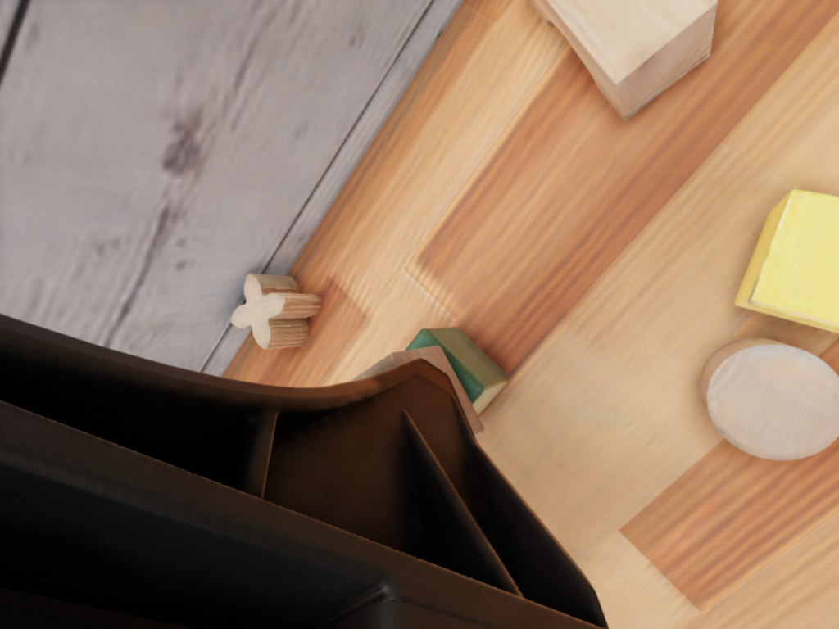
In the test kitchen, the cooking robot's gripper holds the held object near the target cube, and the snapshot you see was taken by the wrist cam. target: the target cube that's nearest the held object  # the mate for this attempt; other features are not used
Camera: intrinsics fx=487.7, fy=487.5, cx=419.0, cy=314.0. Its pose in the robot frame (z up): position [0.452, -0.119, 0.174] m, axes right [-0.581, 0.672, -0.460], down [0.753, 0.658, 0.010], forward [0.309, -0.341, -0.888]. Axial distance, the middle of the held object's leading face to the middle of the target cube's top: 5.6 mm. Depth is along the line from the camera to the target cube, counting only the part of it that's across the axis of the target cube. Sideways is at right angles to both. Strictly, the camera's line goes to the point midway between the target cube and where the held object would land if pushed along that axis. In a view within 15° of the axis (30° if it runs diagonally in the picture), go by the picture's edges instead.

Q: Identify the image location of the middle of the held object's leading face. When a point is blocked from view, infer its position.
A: (426, 407)
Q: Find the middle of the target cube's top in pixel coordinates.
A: (426, 387)
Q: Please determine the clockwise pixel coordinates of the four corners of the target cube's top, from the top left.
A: (421, 326), (485, 389), (431, 450), (374, 386)
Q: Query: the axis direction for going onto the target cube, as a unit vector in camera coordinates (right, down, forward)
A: [0.46, -0.01, 0.89]
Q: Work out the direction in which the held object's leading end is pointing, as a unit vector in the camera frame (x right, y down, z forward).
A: [0.48, -0.01, 0.88]
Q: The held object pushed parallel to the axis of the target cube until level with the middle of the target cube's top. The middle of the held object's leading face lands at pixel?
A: (434, 404)
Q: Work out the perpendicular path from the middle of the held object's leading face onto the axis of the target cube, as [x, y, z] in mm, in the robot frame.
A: [-2.2, -5.5, 0.0]
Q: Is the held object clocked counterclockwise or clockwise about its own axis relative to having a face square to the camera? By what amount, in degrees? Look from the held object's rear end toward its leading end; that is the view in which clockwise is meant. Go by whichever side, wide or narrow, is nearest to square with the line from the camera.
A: counterclockwise, 7.9°
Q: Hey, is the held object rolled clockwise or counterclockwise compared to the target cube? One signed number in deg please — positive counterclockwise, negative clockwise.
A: -17.4
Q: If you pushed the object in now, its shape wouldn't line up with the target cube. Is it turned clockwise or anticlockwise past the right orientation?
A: It's turned clockwise past it.
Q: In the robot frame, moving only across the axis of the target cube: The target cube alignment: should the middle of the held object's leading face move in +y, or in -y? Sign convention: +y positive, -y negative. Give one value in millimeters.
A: -5.5
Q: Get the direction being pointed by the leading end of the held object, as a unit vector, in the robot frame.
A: [-0.01, 0.01, -1.00]
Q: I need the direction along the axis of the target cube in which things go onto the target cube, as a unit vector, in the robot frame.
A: [0.00, 0.00, -1.00]
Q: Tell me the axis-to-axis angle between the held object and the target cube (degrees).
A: 1.1°
